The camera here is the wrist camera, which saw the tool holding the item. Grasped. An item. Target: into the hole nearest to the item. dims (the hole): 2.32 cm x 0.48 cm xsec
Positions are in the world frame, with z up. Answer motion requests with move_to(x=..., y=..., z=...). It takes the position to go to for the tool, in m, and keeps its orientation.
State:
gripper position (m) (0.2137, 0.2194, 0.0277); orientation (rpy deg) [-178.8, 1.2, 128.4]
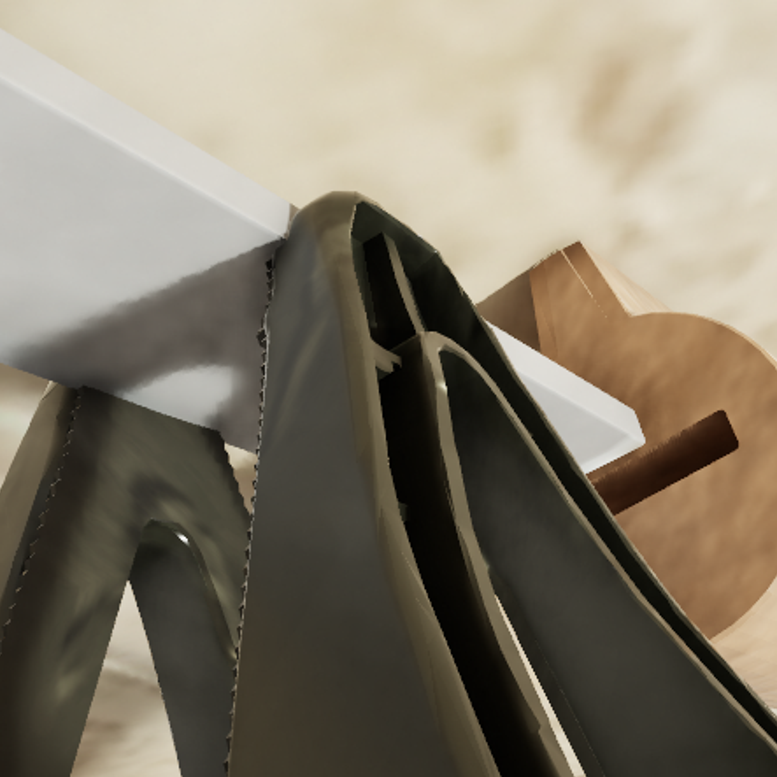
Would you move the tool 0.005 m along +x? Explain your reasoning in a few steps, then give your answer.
Now at (0.2137, 0.2194, 0.0277)
Move by (0.0050, 0.0000, 0.0000)
x: 0.2137 + 0.0050 = 0.2187
y: 0.2194 + 0.0000 = 0.2194
z: 0.0277 + 0.0000 = 0.0277
Answer: move_to(x=0.2187, y=0.2194, z=0.0277)
